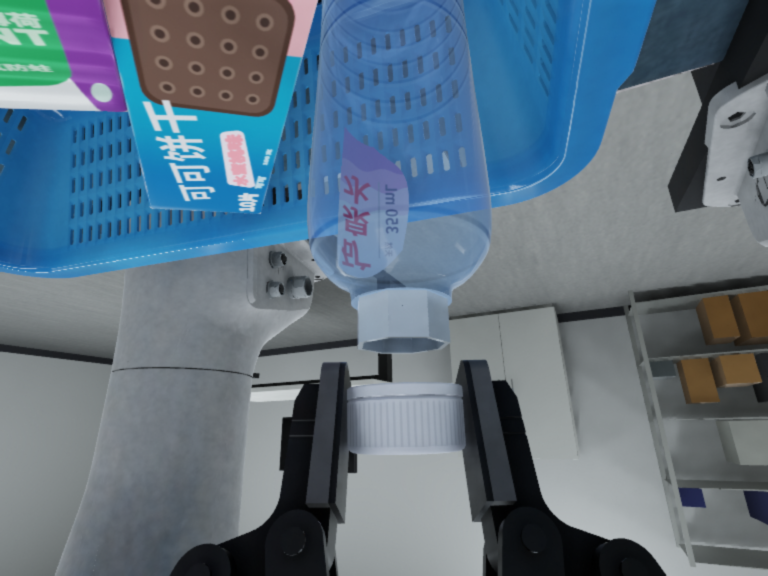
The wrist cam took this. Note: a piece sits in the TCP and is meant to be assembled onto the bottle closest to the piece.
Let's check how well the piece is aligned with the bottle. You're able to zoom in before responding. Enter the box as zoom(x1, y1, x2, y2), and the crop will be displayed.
zoom(300, 290, 470, 460)
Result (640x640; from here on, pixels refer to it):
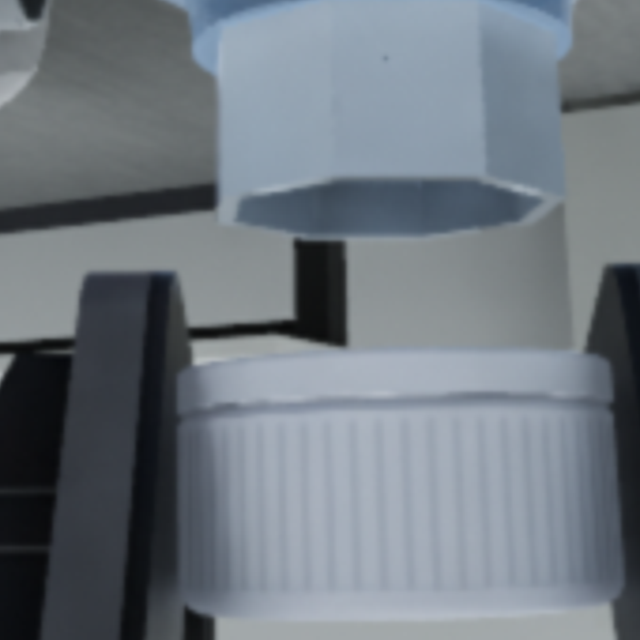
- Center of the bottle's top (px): x=386, y=211
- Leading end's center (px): x=392, y=368
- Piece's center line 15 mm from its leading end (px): x=400, y=577
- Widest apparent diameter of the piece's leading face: 433 px
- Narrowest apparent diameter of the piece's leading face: 39 px
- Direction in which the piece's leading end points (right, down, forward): [-0.02, -0.95, 0.32]
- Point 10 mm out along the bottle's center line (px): x=391, y=344
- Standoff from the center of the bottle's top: 11.4 mm
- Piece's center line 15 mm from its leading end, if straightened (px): x=399, y=577
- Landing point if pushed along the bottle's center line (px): x=387, y=220
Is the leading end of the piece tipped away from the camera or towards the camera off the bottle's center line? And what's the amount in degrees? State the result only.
Towards, 0.1 degrees
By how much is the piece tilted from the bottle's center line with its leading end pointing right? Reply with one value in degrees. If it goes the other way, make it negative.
-0.2
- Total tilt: 0.3 degrees
